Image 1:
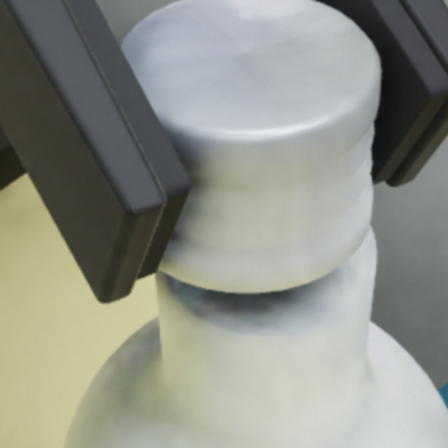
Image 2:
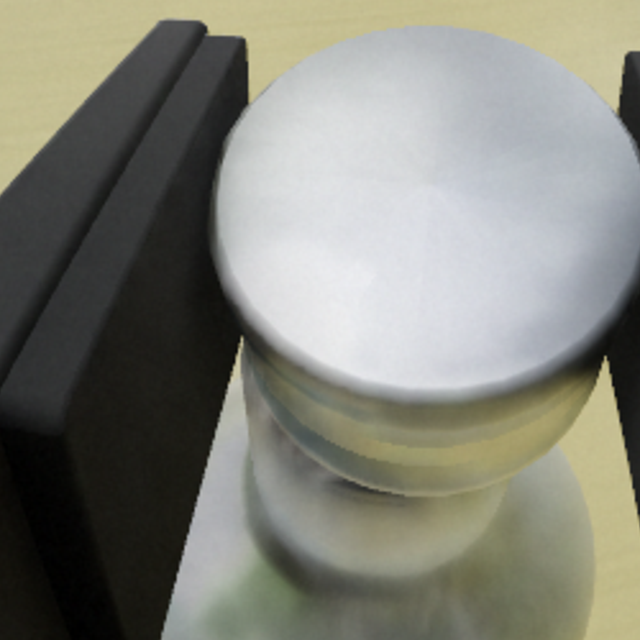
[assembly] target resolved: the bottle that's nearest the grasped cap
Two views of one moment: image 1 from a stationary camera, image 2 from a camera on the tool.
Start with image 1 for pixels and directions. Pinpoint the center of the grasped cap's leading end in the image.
[246, 212]
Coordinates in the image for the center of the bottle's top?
[264, 246]
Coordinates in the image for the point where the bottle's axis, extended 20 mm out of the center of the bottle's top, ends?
[265, 129]
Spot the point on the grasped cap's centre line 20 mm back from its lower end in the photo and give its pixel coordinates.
[245, 70]
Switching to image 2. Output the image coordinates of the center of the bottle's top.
[394, 359]
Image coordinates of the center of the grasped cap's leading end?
[425, 330]
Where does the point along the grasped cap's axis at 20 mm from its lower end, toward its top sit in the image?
[431, 205]
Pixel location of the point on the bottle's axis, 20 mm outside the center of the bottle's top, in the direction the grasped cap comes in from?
[414, 223]
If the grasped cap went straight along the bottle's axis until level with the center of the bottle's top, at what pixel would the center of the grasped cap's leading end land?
[417, 368]
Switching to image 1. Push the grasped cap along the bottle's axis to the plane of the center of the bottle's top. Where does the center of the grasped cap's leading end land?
[246, 249]
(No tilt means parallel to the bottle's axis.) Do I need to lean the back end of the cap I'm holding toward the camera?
Yes.
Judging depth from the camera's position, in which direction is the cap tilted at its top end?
Away from the camera's position
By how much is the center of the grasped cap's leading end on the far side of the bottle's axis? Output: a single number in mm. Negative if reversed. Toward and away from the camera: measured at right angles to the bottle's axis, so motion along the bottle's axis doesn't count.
-0.4
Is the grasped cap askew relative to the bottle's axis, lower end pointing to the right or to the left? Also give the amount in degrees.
0 deg
